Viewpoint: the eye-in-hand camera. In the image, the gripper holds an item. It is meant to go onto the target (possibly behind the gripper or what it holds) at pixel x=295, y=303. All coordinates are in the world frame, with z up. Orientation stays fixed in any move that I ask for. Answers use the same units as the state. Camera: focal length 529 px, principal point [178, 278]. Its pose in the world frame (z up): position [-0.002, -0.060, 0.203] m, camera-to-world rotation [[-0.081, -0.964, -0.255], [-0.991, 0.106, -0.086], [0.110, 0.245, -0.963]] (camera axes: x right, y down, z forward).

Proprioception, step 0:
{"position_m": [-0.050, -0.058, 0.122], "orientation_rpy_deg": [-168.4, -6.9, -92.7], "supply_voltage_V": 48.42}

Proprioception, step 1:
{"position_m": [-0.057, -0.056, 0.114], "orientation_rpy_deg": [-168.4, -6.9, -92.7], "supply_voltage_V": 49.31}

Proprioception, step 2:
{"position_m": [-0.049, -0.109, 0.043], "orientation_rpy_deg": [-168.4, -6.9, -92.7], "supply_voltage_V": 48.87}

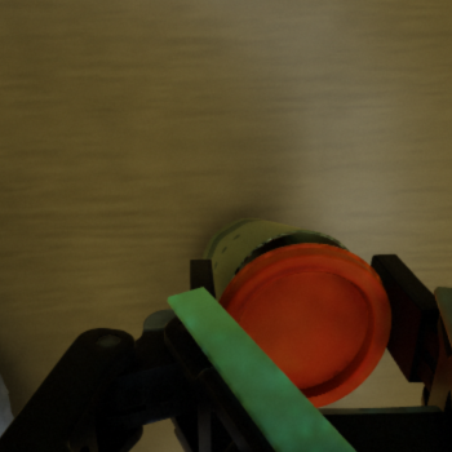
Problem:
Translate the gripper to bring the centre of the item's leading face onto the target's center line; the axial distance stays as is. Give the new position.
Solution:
[-0.045, -0.111, 0.043]

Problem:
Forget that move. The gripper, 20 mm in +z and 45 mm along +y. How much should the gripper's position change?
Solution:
[0.000, 0.045, 0.020]
